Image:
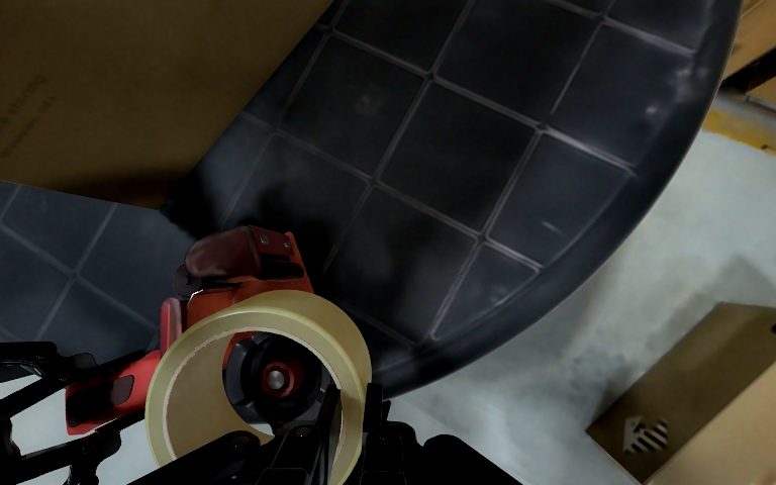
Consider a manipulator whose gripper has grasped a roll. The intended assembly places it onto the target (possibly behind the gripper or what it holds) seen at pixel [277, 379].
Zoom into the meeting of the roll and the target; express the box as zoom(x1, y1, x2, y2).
zoom(140, 215, 410, 485)
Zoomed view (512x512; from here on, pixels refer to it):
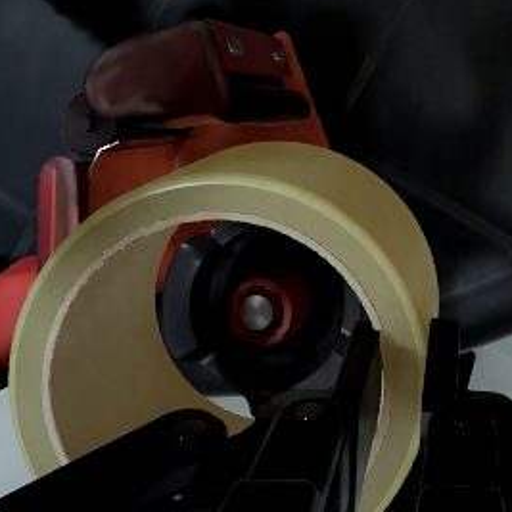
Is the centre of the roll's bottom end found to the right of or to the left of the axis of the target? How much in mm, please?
10.8 mm right
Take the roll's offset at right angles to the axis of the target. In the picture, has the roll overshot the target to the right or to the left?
It has overshot to the right.
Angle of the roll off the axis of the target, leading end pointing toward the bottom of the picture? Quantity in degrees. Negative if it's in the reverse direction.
-6
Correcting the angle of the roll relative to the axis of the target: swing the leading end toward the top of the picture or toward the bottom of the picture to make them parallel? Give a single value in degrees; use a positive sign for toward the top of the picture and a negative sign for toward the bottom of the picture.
-6
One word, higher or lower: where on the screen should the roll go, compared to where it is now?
lower
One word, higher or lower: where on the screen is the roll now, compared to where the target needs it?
higher
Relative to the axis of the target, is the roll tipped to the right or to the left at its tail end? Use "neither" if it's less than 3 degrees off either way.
right
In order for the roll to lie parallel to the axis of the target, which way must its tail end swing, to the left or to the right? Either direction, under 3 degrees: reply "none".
left
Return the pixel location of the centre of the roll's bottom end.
(279, 298)
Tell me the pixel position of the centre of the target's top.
(259, 312)
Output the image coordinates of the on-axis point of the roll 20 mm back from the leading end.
(258, 328)
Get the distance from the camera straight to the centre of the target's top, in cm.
23.0 cm
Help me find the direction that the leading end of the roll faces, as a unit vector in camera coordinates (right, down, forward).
[-0.01, -0.01, 1.00]
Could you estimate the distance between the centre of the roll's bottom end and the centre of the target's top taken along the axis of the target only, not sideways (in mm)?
9.7
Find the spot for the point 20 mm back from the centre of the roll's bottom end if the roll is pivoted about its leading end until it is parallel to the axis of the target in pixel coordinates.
(249, 320)
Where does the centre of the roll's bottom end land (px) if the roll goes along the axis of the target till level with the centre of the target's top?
(292, 289)
